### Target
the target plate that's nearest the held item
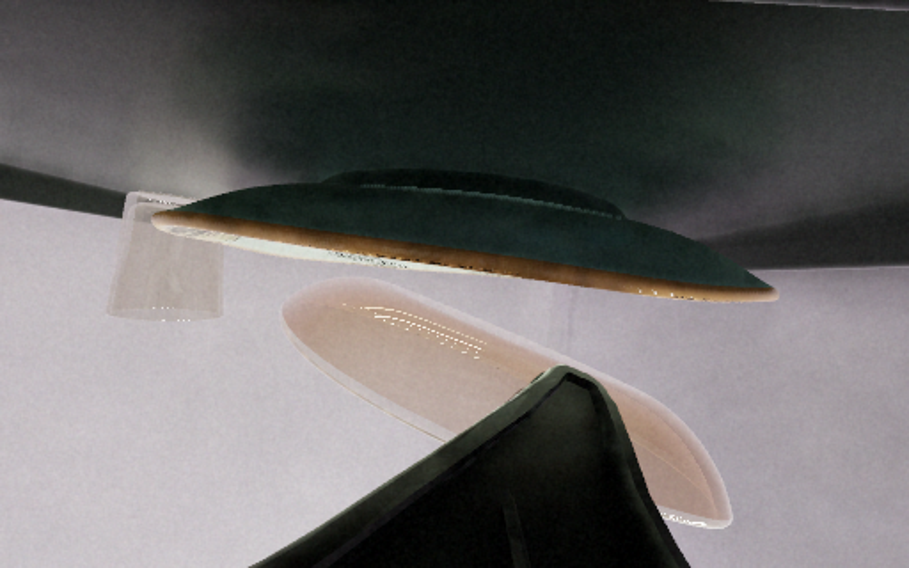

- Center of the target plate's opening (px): [453, 263]
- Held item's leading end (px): [502, 330]
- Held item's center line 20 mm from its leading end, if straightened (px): [496, 384]
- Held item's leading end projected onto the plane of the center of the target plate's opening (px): [508, 267]
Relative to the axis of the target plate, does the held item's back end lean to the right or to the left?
Left
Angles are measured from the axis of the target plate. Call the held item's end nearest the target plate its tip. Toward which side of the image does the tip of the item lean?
Right
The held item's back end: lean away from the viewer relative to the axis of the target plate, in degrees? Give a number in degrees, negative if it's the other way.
-4
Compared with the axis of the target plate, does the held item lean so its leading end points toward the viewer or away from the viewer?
Away
